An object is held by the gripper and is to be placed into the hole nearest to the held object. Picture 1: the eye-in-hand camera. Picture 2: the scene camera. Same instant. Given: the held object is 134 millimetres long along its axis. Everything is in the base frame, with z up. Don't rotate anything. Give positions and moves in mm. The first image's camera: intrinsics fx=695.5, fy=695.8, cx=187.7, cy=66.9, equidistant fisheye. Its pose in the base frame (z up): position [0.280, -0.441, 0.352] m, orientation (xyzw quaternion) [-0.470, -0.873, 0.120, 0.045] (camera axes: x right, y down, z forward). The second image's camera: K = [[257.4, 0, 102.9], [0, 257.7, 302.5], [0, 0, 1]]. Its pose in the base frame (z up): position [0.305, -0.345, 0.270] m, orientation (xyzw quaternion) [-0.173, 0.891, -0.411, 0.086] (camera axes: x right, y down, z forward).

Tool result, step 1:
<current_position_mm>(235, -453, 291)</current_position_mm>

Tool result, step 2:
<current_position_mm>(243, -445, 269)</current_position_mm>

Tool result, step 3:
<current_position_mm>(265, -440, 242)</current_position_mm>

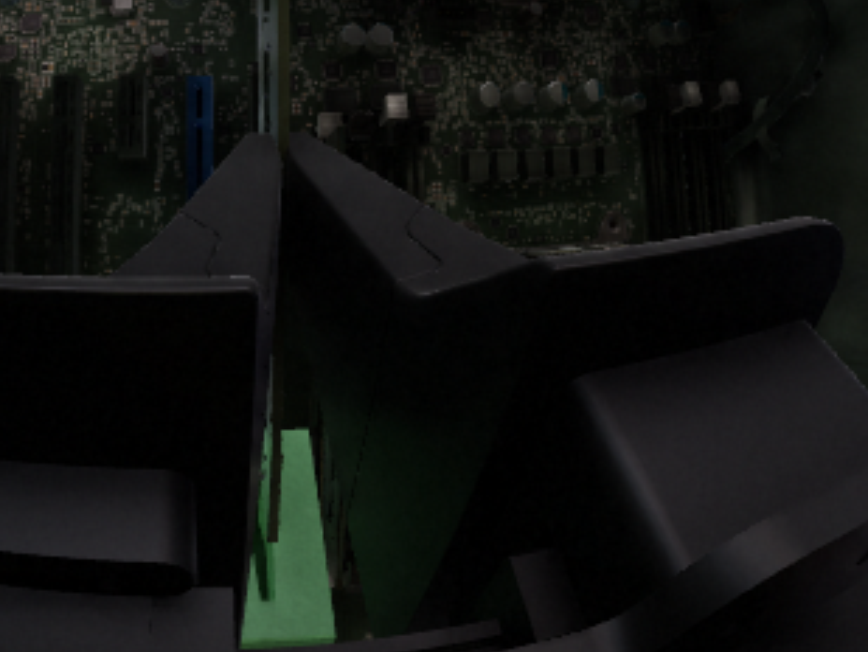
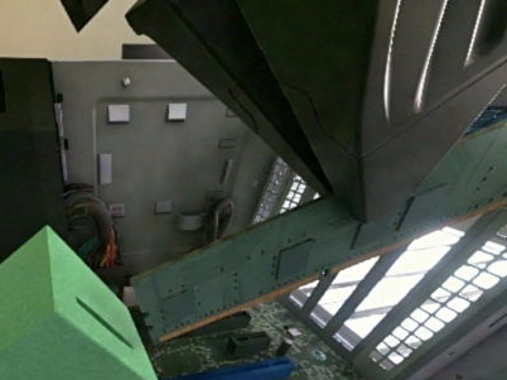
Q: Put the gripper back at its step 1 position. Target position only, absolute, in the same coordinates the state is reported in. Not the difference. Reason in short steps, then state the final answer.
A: Now at (265, -440, 242)
Move by (-30, -13, 49)
x: 265 - 30 = 235
y: -440 - 13 = -453
z: 242 + 49 = 291
Answer: (235, -453, 291)
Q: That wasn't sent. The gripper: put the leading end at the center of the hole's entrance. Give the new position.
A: (274, -434, 239)
